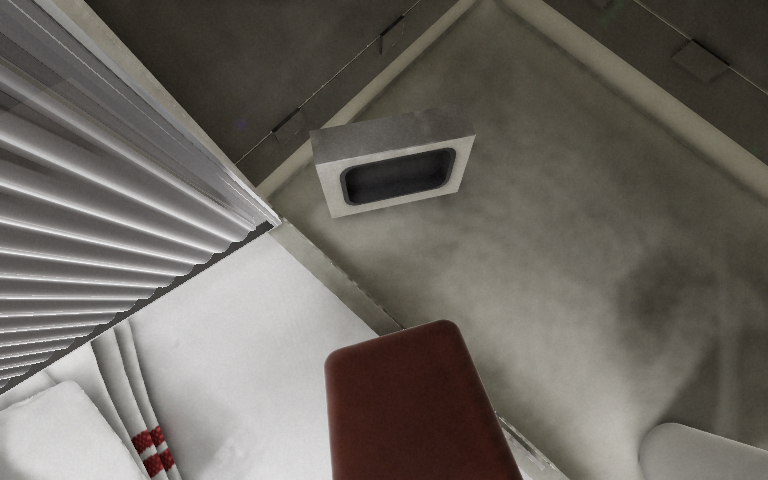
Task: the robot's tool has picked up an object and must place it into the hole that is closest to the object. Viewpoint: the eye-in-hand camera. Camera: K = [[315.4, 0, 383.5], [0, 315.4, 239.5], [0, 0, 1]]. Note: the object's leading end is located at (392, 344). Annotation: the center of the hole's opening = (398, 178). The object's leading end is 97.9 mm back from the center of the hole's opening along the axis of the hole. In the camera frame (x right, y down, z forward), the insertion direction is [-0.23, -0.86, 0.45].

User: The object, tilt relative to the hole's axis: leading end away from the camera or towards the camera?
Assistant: Away
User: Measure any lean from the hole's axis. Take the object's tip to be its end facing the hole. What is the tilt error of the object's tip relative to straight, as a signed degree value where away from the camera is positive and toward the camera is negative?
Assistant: +17°
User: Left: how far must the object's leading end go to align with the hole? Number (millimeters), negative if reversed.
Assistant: -29
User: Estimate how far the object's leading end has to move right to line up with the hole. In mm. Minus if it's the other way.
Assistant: +29
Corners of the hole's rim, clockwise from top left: (342, 169), (453, 148), (443, 185), (350, 205)
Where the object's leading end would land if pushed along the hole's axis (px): (354, 188)
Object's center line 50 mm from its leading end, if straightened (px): (420, 463)
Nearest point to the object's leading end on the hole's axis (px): (448, 329)
